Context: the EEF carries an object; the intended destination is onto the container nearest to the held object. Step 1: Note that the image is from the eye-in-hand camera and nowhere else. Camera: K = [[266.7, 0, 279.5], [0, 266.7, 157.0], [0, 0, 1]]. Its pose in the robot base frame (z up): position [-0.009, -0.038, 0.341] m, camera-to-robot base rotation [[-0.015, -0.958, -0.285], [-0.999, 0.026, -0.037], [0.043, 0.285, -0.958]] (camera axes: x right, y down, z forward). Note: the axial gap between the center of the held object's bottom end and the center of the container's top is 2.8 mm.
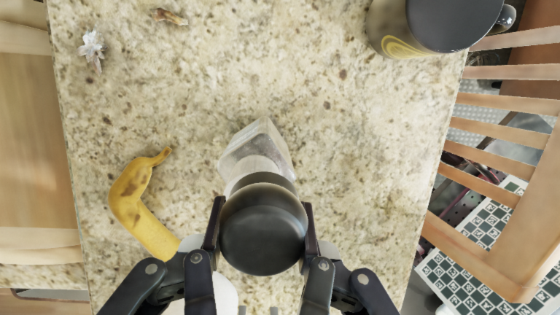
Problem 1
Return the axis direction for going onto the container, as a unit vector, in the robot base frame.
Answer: [0.00, 0.00, -1.00]
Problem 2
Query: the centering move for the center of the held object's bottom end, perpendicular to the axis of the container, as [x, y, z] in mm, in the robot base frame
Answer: [0.6, 7.3, 0.0]
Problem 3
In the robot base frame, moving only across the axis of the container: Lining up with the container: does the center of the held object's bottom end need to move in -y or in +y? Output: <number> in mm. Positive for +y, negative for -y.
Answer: 7
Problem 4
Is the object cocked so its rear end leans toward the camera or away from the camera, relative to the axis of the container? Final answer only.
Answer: away
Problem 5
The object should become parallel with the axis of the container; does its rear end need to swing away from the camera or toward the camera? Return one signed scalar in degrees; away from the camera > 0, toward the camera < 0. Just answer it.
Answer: -5
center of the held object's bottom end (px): x=263, y=203
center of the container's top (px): x=253, y=201
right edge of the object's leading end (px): x=298, y=205
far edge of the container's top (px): x=251, y=228
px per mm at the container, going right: 1.5
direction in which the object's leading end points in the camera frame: [-0.04, -0.37, 0.93]
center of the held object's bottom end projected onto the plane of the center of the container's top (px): x=264, y=201
